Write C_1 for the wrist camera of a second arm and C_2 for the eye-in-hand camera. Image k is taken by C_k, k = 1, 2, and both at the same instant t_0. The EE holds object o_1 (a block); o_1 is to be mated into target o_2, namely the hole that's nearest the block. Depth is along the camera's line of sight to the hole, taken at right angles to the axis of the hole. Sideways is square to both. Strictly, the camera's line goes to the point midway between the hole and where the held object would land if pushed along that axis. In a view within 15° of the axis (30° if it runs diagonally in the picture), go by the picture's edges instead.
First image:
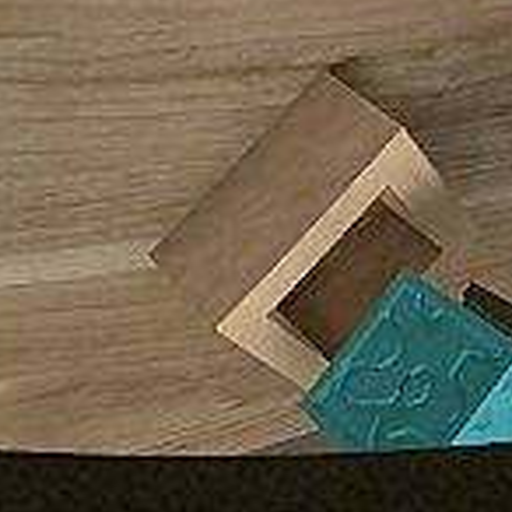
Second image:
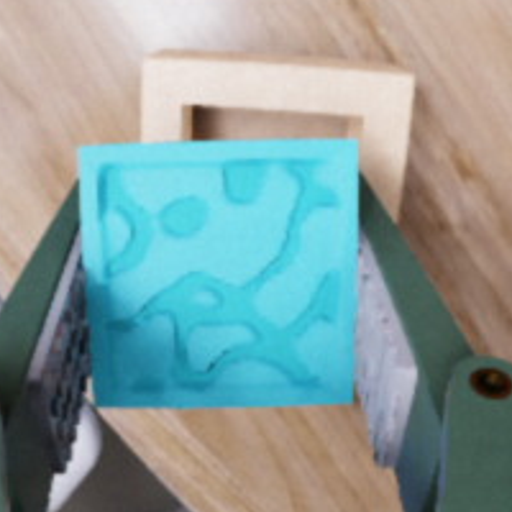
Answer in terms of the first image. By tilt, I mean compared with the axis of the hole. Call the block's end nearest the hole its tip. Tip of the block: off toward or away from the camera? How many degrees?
Away, 12°
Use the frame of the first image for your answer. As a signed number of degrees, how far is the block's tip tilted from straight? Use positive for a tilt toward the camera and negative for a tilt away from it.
-12°
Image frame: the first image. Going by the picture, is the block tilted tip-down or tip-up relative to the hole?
tip-down
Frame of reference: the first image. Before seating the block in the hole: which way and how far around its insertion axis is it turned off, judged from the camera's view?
counterclockwise 4°
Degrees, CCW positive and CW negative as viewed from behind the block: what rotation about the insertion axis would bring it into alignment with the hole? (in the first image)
-4°
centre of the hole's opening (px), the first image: [361, 281]
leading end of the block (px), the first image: [397, 366]
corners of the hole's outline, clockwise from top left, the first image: [388, 184], [444, 250], [336, 367], [265, 316]
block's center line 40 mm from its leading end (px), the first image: [484, 433]
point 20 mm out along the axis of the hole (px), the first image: [403, 318]
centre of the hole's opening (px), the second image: [267, 197]
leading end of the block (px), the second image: [220, 237]
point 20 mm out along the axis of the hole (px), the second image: [267, 219]
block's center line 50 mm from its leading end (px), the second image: [220, 280]
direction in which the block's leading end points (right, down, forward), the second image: [0.02, -0.14, 0.99]
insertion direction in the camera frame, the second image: [0.09, -0.34, 0.94]
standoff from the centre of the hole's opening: 28 mm
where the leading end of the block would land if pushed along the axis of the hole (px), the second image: [226, 204]
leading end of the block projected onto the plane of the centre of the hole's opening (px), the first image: [339, 313]
